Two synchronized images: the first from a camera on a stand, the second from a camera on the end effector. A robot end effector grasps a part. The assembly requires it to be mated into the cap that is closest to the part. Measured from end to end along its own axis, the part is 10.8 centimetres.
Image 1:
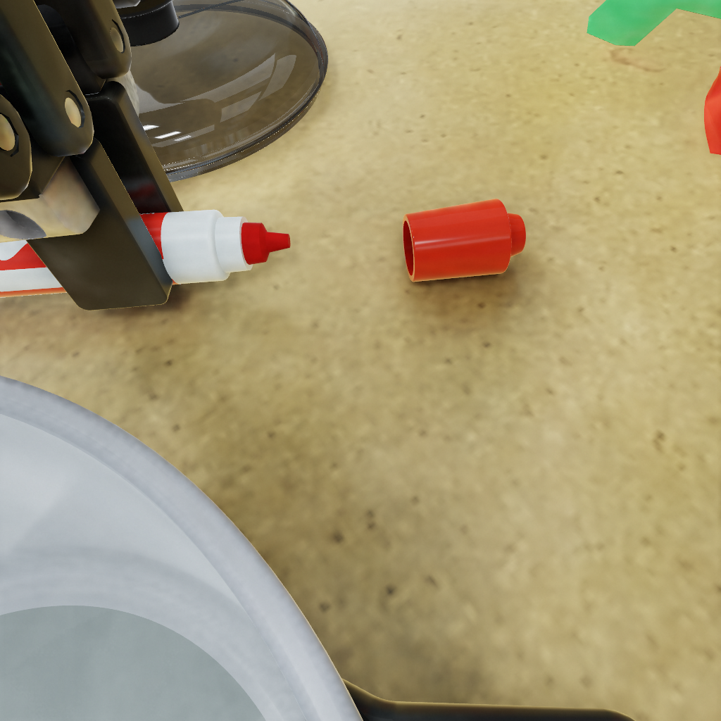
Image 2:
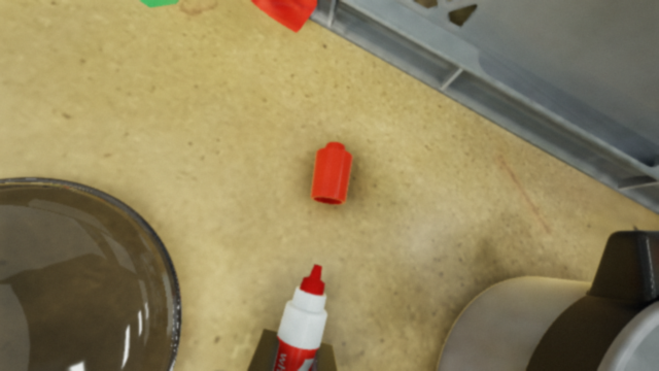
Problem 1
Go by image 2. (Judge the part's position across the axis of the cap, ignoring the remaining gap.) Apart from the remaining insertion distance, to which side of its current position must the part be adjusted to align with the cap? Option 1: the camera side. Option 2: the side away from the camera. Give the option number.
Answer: 2
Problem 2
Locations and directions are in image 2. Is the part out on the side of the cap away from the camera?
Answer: No
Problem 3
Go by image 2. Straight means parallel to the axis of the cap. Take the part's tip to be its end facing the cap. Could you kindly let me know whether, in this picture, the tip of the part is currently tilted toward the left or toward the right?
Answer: The tip is tilted toward the right.
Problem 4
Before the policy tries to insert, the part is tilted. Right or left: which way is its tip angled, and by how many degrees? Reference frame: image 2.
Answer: Right, 7 degrees
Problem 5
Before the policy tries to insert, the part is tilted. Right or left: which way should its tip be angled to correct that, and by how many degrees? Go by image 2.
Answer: Left, 7 degrees
